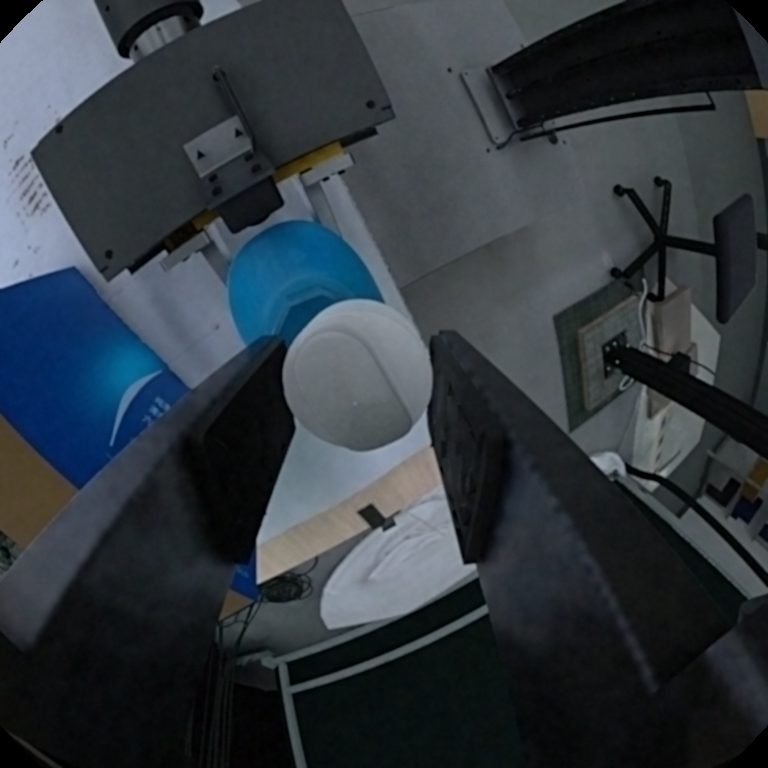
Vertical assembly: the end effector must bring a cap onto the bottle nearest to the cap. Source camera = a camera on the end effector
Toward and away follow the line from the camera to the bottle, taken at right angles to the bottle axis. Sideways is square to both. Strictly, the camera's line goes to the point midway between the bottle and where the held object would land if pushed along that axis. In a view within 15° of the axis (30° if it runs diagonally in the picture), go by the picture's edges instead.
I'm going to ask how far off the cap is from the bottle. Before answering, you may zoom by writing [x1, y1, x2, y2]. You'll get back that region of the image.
[260, 240, 480, 460]
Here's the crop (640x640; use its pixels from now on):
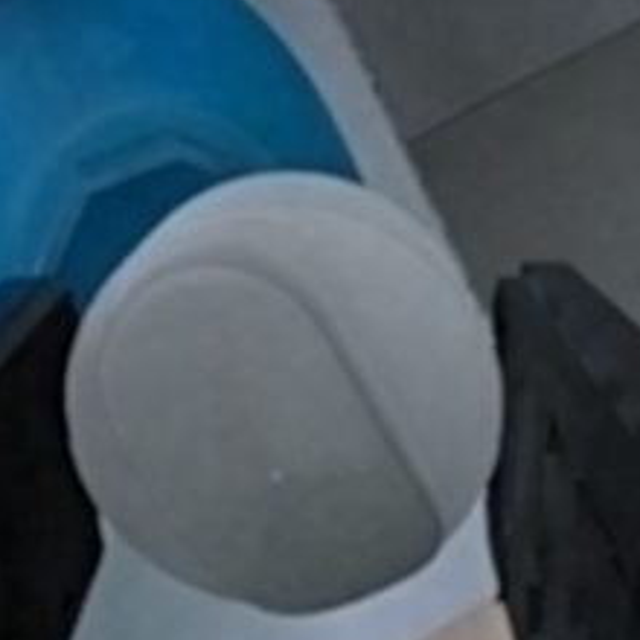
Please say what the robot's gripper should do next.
Tilt the cap's back end 13° right and 8° farther from the camera, pivoting on its leading end. Shift the cap 6 mm left and 7 mm closer to the camera. Then slide it straight on.
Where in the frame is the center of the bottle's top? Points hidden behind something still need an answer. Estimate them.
(174, 280)
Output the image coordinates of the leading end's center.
(290, 352)
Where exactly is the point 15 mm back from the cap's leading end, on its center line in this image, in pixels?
(282, 419)
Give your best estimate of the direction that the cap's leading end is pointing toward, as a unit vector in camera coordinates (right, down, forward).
[-0.02, -0.39, 0.92]
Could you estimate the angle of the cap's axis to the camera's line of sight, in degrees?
19
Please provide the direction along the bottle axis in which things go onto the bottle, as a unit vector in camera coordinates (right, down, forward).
[-0.28, -0.39, 0.88]
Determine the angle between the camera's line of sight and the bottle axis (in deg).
17
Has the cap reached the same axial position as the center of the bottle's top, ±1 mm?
No
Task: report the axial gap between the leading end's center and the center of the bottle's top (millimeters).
13
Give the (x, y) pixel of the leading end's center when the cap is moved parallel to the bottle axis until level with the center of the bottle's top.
(260, 307)
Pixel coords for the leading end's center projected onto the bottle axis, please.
(191, 323)
